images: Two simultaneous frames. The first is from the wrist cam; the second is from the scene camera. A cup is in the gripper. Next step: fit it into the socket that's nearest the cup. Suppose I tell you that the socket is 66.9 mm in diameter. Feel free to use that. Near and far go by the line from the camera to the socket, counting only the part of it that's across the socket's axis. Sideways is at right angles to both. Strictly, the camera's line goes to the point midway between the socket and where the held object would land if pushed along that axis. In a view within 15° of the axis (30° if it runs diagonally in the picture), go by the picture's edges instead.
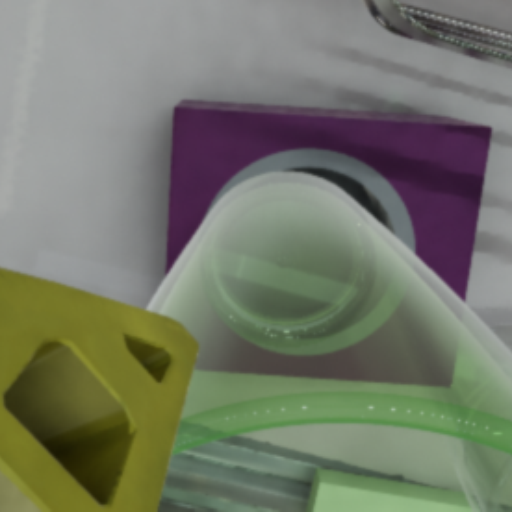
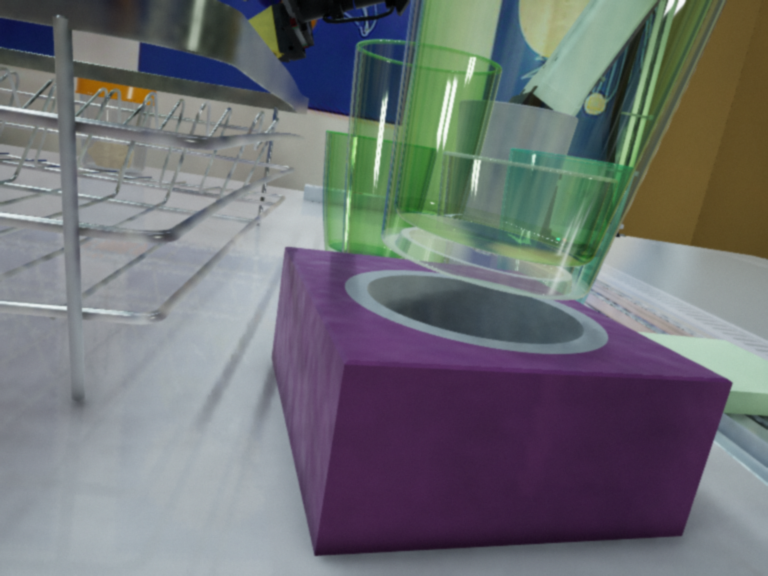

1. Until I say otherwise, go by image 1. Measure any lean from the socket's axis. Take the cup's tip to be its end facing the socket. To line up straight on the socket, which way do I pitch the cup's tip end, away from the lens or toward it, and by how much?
Away from the lens, 2.1°
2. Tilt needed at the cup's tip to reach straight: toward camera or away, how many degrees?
Away, 2.1°
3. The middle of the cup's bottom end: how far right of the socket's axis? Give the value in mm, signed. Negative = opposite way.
-6.7
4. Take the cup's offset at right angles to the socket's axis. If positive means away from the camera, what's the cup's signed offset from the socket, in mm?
-8.2 mm
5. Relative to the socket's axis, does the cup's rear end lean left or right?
Left
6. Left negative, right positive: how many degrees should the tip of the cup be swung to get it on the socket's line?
-4.1°
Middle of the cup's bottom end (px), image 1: (285, 254)
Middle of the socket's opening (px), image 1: (305, 255)
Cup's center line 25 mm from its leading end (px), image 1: (288, 285)
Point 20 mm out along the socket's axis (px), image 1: (313, 274)
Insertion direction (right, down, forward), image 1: [0.02, -0.19, 0.98]
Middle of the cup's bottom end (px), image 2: (481, 263)
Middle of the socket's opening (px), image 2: (473, 304)
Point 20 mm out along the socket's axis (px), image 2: (486, 241)
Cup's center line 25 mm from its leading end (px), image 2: (507, 177)
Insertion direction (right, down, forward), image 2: [-0.16, 0.96, 0.24]
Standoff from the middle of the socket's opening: 14.8 mm
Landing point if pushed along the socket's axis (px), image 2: (471, 312)
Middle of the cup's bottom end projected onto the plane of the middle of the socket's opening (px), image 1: (281, 241)
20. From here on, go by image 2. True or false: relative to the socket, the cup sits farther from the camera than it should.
False
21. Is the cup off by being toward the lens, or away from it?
Toward the lens, 10.6 mm.
